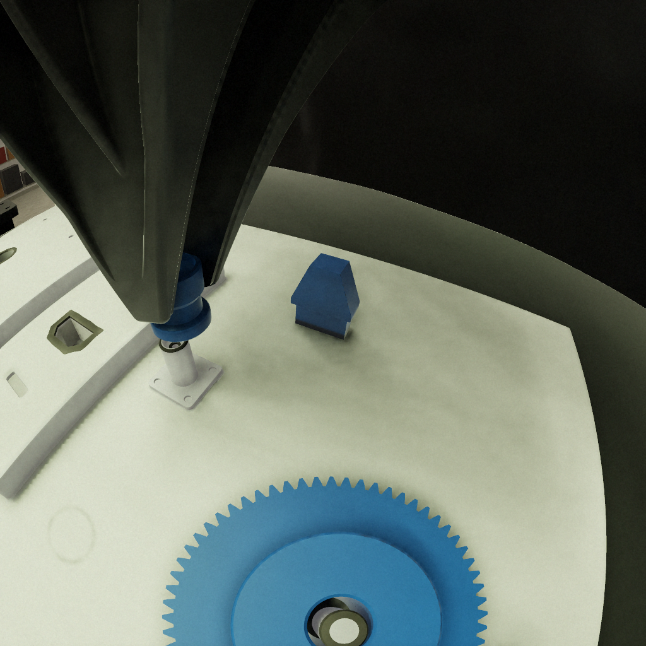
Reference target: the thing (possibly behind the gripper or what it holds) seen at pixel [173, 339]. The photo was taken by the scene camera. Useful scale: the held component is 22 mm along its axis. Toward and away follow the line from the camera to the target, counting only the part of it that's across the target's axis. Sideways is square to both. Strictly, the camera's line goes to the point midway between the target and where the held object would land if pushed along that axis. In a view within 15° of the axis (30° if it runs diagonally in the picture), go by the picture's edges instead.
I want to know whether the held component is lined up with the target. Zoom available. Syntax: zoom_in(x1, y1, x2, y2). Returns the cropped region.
zoom_in(140, 290, 250, 400)
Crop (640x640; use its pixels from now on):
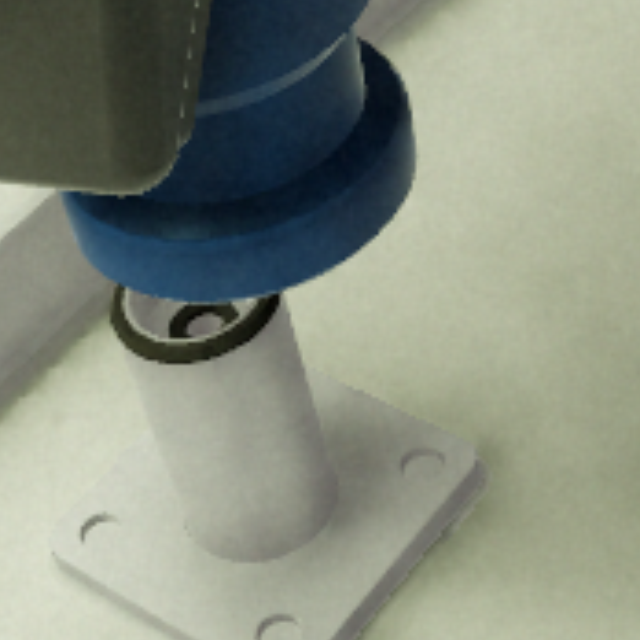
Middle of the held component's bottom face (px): [243, 186]
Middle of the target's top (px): [193, 289]
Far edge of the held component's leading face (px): [214, 86]
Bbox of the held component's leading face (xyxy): [72, 77, 417, 312]
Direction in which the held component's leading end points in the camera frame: [-0.09, 0.77, 0.64]
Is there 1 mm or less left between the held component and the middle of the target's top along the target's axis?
No
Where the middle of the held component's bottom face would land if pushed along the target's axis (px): [287, 353]
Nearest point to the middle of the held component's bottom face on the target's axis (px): [146, 124]
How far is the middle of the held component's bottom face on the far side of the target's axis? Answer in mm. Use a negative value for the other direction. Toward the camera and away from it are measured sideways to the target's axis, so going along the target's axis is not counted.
-6
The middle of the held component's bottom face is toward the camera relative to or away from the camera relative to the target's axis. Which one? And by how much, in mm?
Toward, 6 mm
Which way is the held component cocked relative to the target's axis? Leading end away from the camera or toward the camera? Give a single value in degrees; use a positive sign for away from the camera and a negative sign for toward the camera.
-1
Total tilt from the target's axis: 1 deg
